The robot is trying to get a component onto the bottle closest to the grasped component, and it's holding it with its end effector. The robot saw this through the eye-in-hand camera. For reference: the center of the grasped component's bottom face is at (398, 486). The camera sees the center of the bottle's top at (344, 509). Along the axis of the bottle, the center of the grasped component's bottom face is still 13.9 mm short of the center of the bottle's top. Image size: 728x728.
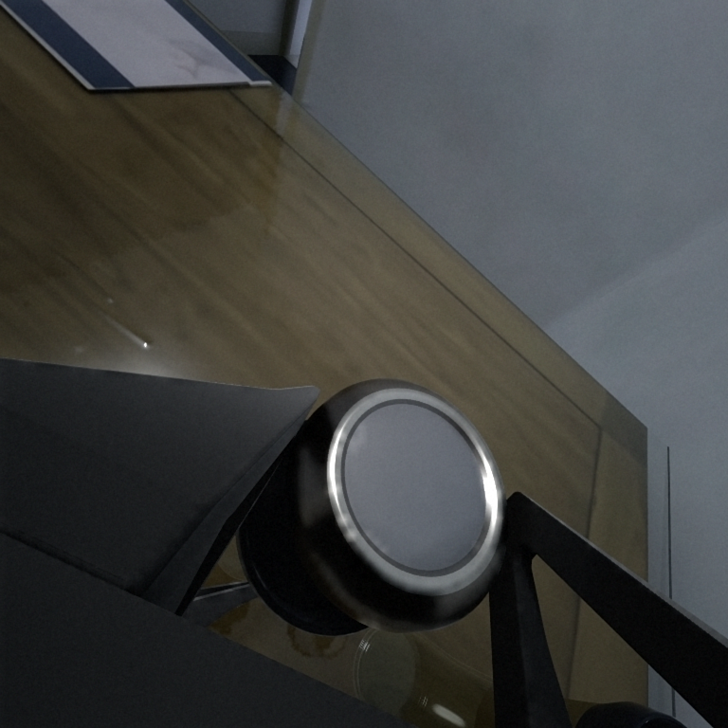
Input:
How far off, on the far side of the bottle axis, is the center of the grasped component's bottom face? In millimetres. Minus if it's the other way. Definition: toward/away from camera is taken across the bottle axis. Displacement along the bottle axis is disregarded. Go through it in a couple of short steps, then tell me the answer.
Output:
Leading end at (398, 486), bottle at (344, 509)
Gap along the axis ≈ 13.9 mm
Pushed straight on, it lands at (376, 493)
Its miss has a component of 34.6 px away from the camera
Scale that way ≈ 2.97 px/mm
Offset = 34.6 / 2.97 = 11.6 mm
Answer: 11.6
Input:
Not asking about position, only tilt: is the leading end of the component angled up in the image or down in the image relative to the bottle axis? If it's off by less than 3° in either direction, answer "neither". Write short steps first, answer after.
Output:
Leading end at (398, 486)
10 mm back along its center line: (415, 478)
If it were straight, that would be at (417, 480)
The difference has a component of 2.9 px up in the image
At about 4.13 px/mm, that's 2.9 / 4.13 = 0.7 mm
Its back end leans asin(0.7 / 10) = 4° that way, so its leading end points down in the image
Answer: down
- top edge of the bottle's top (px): (322, 414)
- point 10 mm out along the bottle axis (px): (358, 505)
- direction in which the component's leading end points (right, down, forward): [-0.37, 0.52, 0.77]
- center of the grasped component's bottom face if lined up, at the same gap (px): (364, 503)
